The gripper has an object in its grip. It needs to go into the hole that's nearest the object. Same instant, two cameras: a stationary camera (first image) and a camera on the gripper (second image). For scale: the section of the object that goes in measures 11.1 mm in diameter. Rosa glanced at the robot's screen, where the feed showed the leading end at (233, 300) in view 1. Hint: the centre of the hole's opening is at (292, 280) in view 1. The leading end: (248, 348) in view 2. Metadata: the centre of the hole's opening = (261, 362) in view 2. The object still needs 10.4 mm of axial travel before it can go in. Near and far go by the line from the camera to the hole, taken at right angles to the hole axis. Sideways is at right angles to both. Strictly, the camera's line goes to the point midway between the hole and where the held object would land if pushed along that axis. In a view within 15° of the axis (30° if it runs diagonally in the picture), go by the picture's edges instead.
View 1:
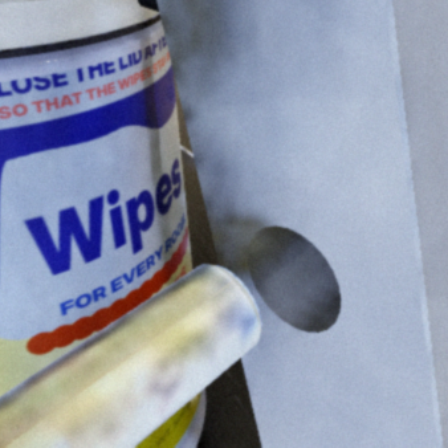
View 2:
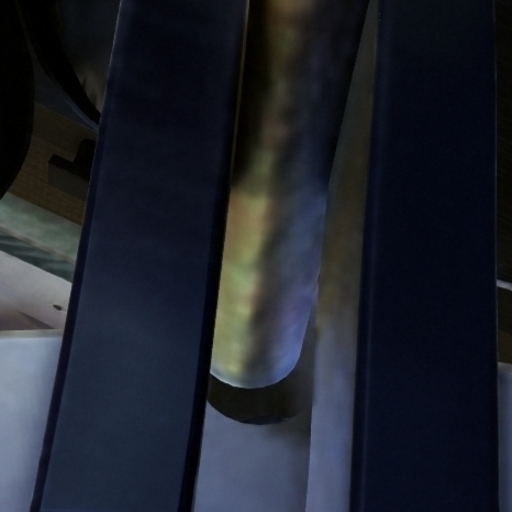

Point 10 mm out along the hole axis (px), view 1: (238, 324)
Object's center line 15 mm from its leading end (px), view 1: (113, 389)
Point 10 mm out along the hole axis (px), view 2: (259, 320)
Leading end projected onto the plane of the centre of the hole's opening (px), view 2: (252, 390)
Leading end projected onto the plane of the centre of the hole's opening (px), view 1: (290, 256)

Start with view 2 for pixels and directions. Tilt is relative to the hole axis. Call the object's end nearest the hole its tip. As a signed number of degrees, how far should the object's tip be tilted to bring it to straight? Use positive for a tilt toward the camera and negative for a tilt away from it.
-2.4°

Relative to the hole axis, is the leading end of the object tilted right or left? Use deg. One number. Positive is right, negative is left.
-7.0

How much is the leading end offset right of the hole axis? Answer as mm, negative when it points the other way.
-1.4

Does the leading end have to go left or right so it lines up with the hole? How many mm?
Right, 1.4 mm

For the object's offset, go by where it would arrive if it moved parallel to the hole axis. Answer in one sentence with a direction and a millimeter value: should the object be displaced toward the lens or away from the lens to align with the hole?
It should be displaced 3.5 mm away from the lens.

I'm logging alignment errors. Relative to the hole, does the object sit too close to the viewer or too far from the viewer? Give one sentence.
It sits too close to the viewer.

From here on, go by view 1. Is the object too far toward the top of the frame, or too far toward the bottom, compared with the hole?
Too far toward the top

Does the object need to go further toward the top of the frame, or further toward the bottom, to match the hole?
Further toward the bottom
